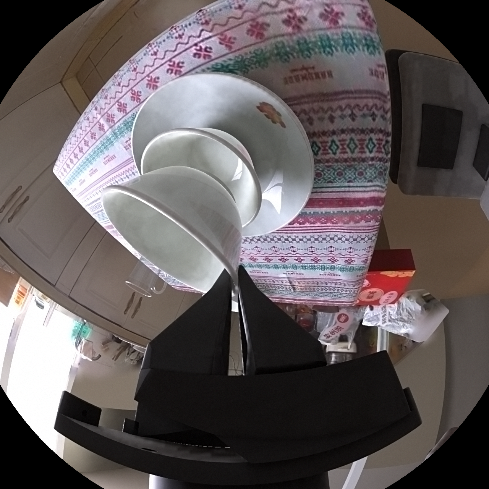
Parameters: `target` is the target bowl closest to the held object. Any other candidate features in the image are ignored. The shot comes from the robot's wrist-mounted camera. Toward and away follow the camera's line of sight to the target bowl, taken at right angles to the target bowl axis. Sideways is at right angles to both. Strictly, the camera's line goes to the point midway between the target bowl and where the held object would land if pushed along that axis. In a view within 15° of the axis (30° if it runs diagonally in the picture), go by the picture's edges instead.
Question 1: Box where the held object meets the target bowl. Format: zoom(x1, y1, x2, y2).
zoom(70, 90, 310, 330)
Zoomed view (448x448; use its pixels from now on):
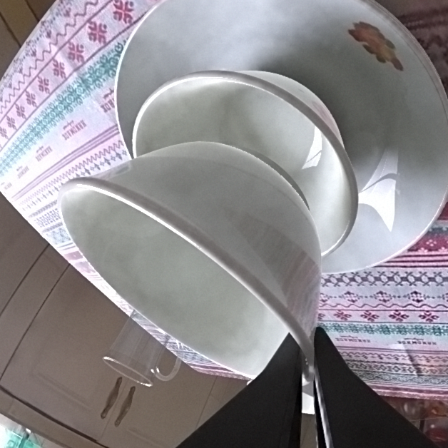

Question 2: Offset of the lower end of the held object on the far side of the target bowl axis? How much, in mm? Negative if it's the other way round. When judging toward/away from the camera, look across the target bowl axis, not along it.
-7.6

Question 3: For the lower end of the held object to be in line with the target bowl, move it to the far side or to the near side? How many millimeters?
7.6 mm to the far side

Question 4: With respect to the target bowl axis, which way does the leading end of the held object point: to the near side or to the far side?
near side

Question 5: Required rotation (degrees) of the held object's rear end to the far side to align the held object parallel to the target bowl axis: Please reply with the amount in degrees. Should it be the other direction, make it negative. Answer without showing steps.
-6.8

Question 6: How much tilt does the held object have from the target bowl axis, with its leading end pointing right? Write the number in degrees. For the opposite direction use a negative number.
7.0

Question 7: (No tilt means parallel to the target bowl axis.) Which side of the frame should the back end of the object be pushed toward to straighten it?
Right

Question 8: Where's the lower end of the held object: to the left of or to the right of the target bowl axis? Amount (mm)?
9.4 mm right

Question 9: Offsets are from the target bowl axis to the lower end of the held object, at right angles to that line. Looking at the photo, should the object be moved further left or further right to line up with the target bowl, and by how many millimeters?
Further left, 9.4 mm
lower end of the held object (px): (251, 199)
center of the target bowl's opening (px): (233, 187)
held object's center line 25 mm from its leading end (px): (217, 243)
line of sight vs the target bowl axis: 48.4°
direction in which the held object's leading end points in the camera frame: [0.41, -0.77, 0.49]
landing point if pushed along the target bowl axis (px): (258, 188)
